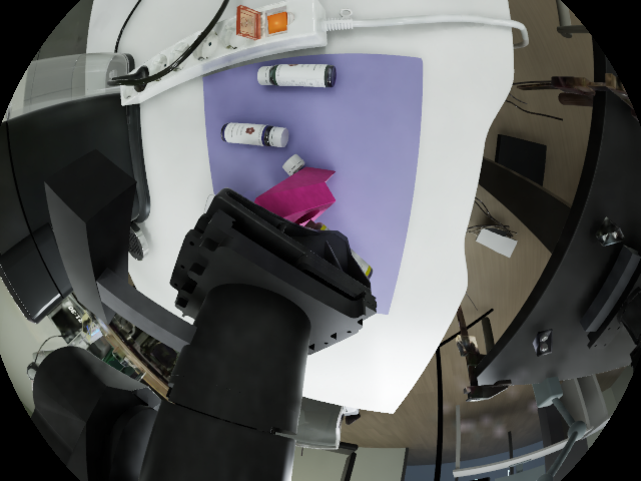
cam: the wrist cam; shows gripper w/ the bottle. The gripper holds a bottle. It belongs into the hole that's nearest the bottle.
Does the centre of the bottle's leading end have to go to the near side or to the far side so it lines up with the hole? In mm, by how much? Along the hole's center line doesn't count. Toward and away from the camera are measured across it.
Unclear from this view: probably between 0.0 mm and 16.0 mm to the far side. A closer look or another angle would help.
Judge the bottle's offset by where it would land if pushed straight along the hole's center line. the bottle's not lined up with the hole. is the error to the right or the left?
to the left
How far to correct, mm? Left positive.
-5.3 mm
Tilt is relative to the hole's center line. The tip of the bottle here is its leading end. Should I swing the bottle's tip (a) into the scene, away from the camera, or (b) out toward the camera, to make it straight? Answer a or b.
a
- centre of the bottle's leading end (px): x=304, y=226
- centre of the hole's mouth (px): x=306, y=217
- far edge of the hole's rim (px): x=308, y=220
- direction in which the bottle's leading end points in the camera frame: [-0.75, -0.66, -0.11]
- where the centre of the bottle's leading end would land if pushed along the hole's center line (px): x=300, y=219
